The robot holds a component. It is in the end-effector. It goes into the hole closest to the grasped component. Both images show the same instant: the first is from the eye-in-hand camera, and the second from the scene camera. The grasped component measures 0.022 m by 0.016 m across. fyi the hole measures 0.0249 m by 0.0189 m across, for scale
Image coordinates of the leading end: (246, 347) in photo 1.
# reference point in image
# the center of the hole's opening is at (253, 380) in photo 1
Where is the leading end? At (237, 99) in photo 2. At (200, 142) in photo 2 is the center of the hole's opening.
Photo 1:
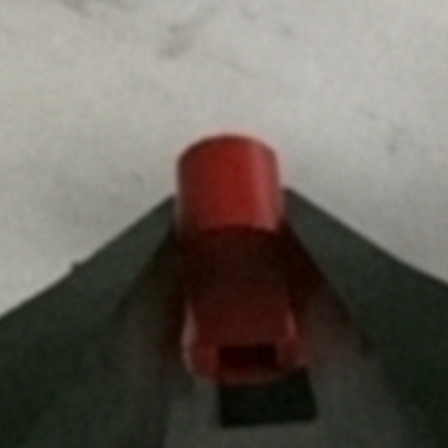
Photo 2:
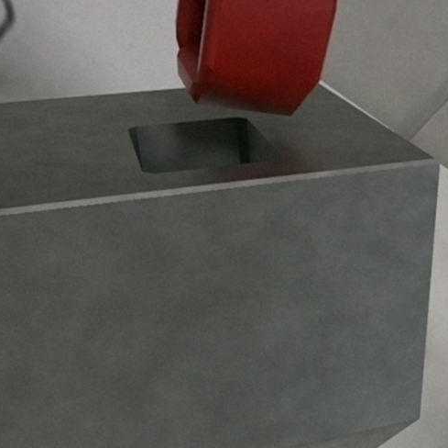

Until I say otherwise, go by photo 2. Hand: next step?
Tilt the component's back end 14 degrees to the left and 5 degrees further from the camera, pivoting on its leading end. Move the component 5.9 mm to the left and 1.2 mm nearer to the camera. Then push it straight in.

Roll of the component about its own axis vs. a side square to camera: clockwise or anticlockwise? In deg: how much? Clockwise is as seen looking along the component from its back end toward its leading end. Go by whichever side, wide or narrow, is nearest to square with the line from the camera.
anticlockwise, 16 degrees
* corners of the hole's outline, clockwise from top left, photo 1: (191, 340), (311, 330), (319, 421), (195, 430)
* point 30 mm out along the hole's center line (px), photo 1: (227, 353)
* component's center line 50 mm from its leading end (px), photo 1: (230, 211)
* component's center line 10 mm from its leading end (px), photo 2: (248, 25)
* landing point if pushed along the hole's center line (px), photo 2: (240, 137)
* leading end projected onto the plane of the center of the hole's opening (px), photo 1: (250, 352)
